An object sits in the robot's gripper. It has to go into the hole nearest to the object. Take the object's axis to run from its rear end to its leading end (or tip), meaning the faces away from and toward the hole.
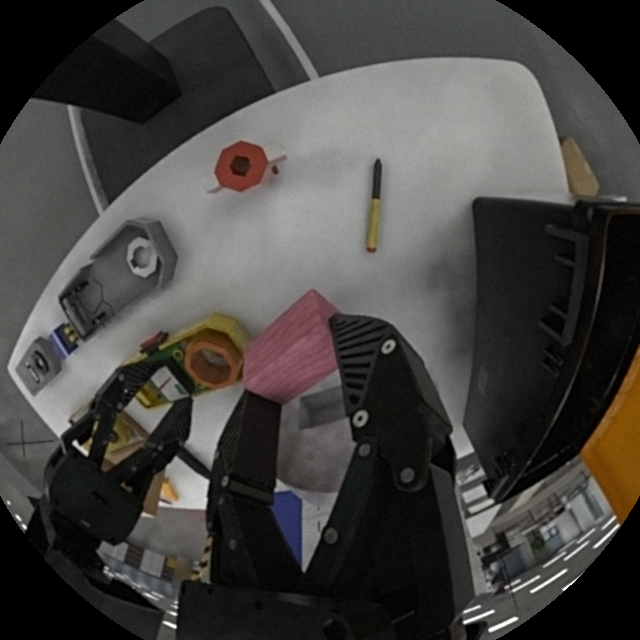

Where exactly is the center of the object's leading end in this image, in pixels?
(315, 362)
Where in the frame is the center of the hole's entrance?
(339, 401)
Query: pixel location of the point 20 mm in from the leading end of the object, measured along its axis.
(292, 348)
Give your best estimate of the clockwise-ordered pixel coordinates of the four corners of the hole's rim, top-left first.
(299, 397), (377, 372), (388, 404), (298, 430)
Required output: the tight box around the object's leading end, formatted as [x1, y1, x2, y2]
[280, 316, 362, 406]
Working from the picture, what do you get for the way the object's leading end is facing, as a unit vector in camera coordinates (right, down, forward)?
[0.66, 0.51, 0.56]
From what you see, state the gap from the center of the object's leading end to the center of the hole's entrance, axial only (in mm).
40.9
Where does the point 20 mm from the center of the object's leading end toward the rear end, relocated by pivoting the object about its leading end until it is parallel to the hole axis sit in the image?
(302, 337)
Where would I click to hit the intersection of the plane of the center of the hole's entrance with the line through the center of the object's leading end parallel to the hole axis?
(336, 403)
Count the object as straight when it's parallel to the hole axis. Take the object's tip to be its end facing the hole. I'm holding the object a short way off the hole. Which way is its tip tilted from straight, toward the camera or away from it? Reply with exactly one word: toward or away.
away
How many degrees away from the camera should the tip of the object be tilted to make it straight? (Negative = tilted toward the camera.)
-10°
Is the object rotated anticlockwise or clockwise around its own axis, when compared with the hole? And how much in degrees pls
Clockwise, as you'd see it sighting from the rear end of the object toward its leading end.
0°
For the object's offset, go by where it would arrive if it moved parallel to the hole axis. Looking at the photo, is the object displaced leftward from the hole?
Yes
